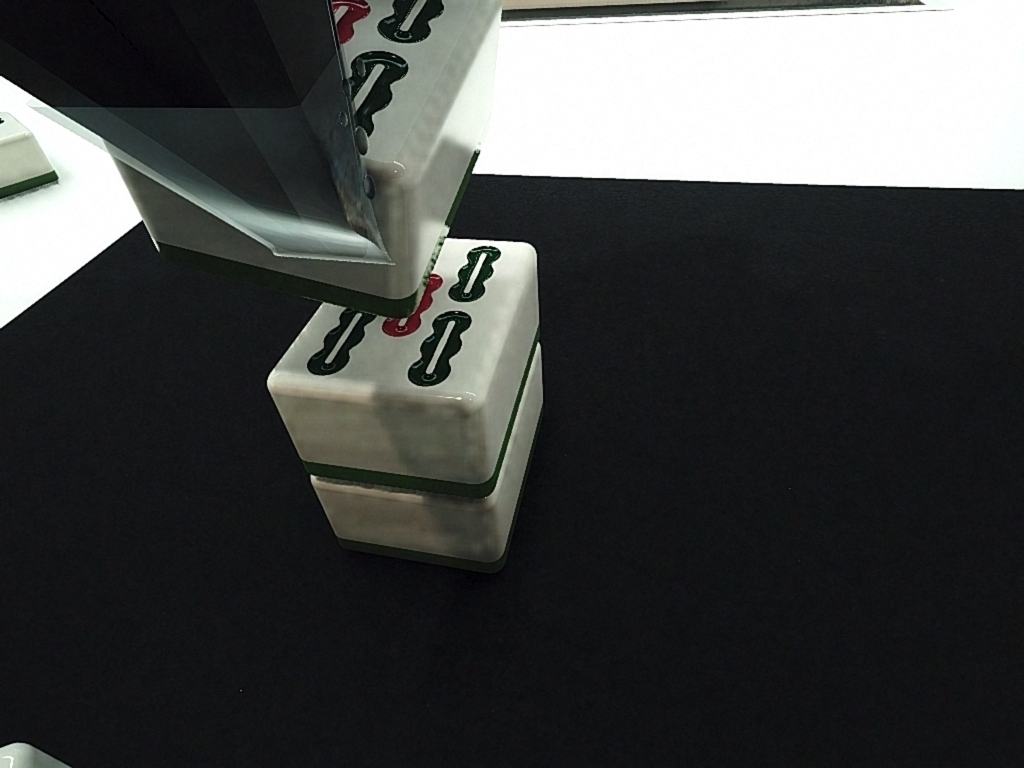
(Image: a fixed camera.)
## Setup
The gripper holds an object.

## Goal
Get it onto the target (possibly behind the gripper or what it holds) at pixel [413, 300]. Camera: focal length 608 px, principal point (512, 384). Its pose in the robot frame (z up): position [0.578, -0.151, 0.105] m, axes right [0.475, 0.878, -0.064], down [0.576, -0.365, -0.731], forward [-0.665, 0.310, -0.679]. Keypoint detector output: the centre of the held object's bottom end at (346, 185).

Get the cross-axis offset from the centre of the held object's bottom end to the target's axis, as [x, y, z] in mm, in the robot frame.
[4.1, 5.1, 0.0]
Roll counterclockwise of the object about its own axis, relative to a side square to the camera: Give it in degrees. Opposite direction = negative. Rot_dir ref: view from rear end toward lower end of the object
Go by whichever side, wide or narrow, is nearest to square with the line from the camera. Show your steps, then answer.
Across its lower end, its midline runs from (235, 158) to (458, 212)
Square to the camera, that would run from (223, 192) to (460, 179)
So it's rolled about 25° clockwise
Answer: -25
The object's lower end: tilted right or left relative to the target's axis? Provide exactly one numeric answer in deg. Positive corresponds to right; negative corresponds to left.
-6
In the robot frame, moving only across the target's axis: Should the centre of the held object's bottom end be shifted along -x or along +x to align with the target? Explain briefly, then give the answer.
Move right ≈ 5.9 mm, along [0.22, 0.97, 0.00]
Move to the far side ≈ -2.9 mm, along [-0.97, 0.22, 0.00]
x: 5.9 × 0.22 + -2.9 × -0.97 = 4.1 mm
Answer: +x
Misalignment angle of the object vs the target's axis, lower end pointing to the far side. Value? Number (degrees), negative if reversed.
16
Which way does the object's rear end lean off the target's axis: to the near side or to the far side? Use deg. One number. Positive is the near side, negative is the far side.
16
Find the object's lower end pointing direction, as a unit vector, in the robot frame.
[-0.30, -0.04, -0.95]
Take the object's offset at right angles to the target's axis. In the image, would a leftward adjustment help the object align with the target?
No
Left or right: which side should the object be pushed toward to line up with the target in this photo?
right
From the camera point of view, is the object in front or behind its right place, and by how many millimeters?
Behind, 2.9 mm
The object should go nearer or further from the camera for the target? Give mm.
Nearer, 2.9 mm.
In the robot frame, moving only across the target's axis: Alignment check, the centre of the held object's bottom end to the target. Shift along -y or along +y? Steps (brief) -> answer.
Move right ≈ 5.9 mm, along [0.22, 0.97, 0.00]
Move to the far side ≈ -2.9 mm, along [-0.97, 0.22, 0.00]
y: 5.9 × 0.97 + -2.9 × 0.22 = 5.1 mm
Answer: +y
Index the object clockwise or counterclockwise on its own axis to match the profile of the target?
clockwise
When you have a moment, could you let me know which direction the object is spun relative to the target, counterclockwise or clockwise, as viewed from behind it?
Counterclockwise
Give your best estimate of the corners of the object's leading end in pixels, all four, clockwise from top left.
(297, 78), (493, 125), (411, 328), (153, 264)
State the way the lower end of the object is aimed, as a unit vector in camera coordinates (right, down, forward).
[-0.12, 0.54, 0.83]
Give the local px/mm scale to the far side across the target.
3.5
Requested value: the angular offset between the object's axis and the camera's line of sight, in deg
51
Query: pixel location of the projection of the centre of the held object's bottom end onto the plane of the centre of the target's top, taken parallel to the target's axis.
(376, 298)
